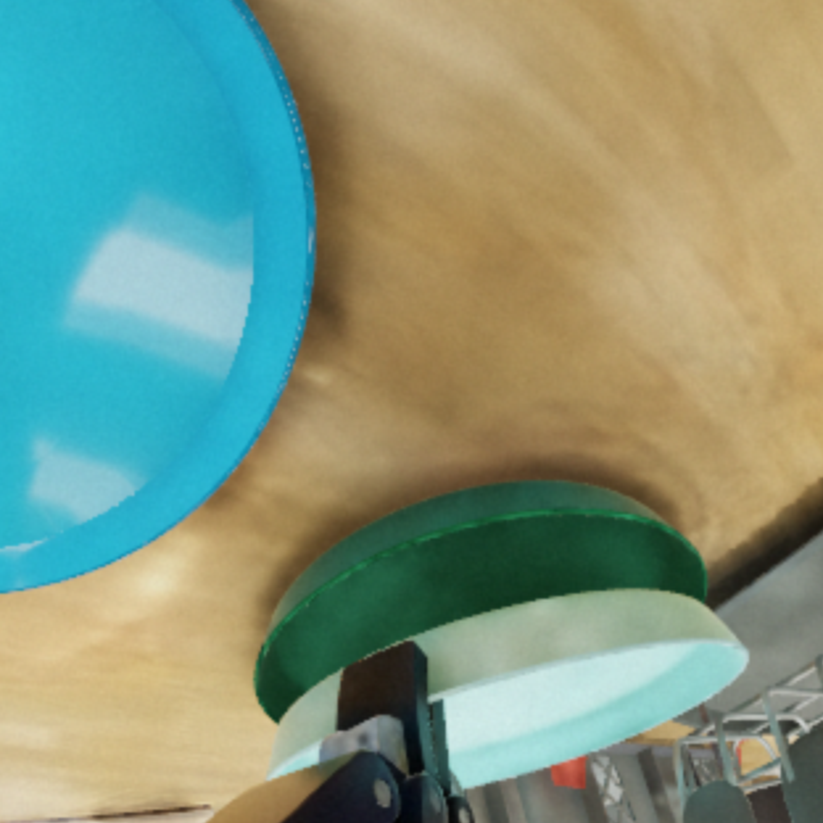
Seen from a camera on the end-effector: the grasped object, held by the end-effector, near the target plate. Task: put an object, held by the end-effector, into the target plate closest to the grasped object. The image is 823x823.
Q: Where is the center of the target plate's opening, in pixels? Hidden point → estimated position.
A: (490, 665)
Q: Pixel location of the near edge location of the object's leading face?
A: (475, 609)
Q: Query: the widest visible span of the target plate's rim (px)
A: 457
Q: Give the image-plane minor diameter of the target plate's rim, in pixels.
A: 207
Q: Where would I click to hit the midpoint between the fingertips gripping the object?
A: (394, 666)
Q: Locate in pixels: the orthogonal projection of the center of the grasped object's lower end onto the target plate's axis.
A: (498, 693)
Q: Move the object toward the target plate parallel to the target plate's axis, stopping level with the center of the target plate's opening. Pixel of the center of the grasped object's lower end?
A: (490, 664)
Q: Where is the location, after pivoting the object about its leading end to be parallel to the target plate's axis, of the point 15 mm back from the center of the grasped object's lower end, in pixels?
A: (508, 727)
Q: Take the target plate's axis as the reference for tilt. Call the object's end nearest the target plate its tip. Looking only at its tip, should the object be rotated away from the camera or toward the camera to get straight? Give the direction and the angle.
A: Away from the camera, 6.7°
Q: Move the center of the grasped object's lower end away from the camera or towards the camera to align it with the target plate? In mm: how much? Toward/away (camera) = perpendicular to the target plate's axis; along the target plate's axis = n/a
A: Hard to tell from this view: probably between 1.0 mm towards and 10.0 mm away. I'd look again from closer, or from another side.
